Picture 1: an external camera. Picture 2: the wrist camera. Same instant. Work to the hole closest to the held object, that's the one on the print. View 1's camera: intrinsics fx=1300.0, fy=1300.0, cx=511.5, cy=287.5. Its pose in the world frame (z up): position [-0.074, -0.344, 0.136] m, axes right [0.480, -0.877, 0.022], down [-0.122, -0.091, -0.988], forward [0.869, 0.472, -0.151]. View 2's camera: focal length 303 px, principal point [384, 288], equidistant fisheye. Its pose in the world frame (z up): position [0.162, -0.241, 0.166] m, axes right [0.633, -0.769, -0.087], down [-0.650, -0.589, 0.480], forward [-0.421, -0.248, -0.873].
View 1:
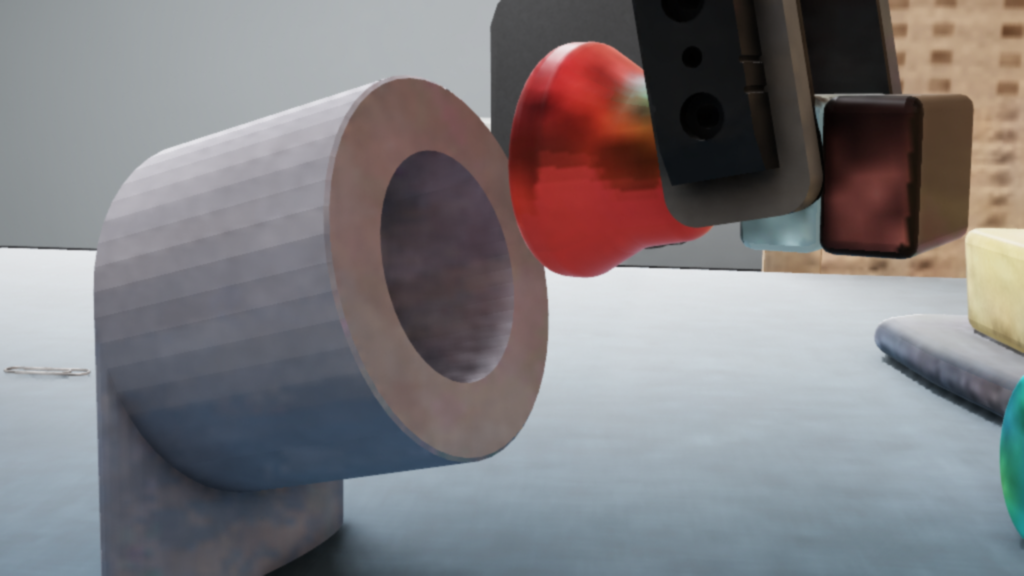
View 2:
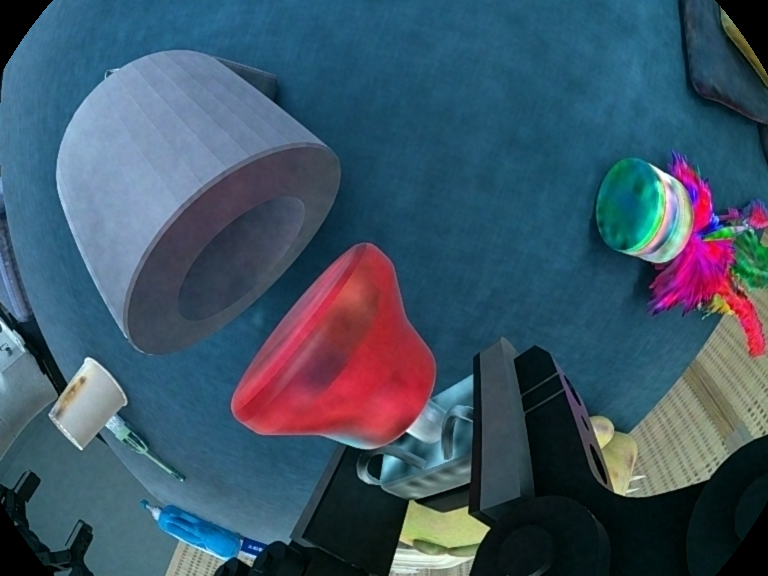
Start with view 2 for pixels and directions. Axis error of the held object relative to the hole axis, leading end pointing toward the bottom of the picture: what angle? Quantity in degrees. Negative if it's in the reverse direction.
6.1
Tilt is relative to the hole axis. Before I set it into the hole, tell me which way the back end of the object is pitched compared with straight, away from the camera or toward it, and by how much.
Away from the camera by 13.8°
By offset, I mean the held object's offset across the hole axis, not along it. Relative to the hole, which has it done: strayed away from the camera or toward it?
toward
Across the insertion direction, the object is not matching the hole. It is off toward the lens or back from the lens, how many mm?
Toward the lens, 16.8 mm.
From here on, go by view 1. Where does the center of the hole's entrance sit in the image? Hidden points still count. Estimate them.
[452, 265]
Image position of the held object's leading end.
[565, 160]
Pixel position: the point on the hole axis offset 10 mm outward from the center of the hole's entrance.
[501, 254]
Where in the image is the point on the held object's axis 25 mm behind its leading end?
[699, 164]
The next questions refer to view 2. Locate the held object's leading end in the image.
[290, 320]
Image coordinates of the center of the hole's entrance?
[245, 262]
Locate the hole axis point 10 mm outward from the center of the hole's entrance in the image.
[271, 291]
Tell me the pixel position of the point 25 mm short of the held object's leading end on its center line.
[390, 396]
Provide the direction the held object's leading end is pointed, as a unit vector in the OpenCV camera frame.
[-0.72, -0.65, -0.26]
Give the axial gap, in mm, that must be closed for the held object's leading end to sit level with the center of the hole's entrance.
20.7 mm
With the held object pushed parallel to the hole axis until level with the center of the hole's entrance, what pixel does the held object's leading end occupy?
[220, 243]
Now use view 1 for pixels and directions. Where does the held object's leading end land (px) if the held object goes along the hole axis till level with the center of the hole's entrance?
[465, 186]
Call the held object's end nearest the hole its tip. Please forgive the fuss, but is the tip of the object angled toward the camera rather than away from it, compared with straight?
No
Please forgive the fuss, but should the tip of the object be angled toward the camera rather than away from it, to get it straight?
Yes
